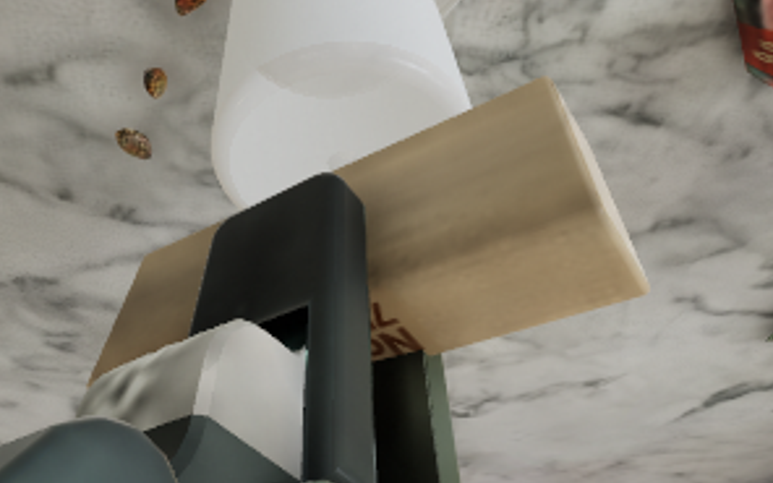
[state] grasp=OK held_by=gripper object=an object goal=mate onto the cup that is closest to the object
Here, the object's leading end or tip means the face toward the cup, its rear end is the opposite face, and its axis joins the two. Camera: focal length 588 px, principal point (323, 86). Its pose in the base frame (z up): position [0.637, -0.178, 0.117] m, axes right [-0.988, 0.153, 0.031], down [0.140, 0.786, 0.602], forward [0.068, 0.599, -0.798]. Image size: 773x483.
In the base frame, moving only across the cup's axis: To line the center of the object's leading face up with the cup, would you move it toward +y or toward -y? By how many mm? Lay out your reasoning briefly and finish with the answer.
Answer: Move to the right ≈ 1.3 mm, along [-1.00, 0.08, 0.00]
Move further from the camera ≈ -2.9 mm, along [0.08, 1.00, 0.00]
y: 1.3 × 0.08 + -2.9 × 1.0 = -2.8 mm
Answer: -y, 2.8 mm
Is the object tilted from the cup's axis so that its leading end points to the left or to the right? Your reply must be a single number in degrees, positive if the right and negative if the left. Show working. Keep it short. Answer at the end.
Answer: Leading end at (339, 206)
10 mm back along its center line: (334, 256)
If it were straight, that would be at (343, 259)
The difference has a component of 8.7 px to the left
At about 6.87 px/mm, that's 8.7 / 6.87 = 1.3 mm
Its rear end leans asin(1.3 / 10) = 7° that way, so its leading end points to the right
Answer: 7
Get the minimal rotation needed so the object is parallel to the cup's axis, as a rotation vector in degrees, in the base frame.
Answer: [-5, -7, 0]
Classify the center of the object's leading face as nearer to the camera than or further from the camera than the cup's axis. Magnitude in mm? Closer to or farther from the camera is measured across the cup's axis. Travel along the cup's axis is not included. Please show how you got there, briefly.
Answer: Leading end at (339, 206), cup at (344, 165)
Gap along the axis ≈ 6.1 mm
Pushed straight on, it lands at (337, 178)
Its miss has a component of 12.2 px further from the camera
Scale that way ≈ 4.26 px/mm
Offset = 12.2 / 4.26 = 2.9 mm
Answer: Further, 2.9 mm
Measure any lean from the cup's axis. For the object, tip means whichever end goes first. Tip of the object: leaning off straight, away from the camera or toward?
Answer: Away
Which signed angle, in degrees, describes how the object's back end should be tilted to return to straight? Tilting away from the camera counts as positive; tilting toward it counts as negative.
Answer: +4°
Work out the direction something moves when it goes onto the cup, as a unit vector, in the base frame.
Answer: [0.00, 0.00, -1.00]
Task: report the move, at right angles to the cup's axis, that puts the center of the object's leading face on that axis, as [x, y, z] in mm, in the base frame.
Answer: [-1.5, -2.7, 0.0]
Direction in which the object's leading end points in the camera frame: [0.10, -0.55, 0.83]
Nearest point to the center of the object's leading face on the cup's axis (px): (347, 193)
